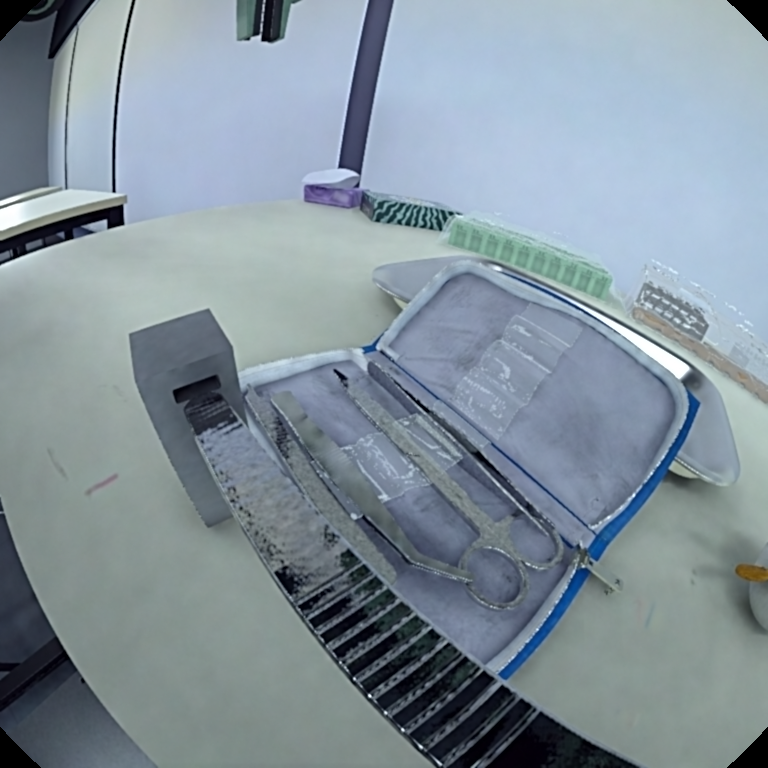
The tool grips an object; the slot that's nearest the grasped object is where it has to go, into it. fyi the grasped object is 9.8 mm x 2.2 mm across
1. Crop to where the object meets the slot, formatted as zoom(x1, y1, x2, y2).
zoom(120, 350, 330, 560)
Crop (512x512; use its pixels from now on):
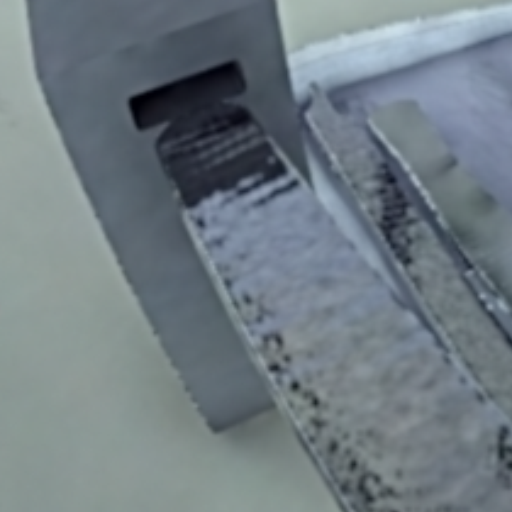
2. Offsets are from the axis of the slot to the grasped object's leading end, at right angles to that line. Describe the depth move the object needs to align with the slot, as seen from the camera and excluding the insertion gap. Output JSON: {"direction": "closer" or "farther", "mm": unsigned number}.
{"direction": "closer", "mm": 2.4}
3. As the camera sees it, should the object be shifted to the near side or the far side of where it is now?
the near side
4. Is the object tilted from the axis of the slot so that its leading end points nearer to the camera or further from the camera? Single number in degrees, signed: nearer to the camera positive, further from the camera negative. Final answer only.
-18
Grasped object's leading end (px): (194, 118)
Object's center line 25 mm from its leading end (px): (257, 223)
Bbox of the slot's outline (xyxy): [125, 57, 248, 133]
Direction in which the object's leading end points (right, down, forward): [-0.62, -0.27, 0.73]
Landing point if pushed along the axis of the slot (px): (193, 114)
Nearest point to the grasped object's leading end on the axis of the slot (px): (189, 99)
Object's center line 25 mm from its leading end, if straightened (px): (279, 300)
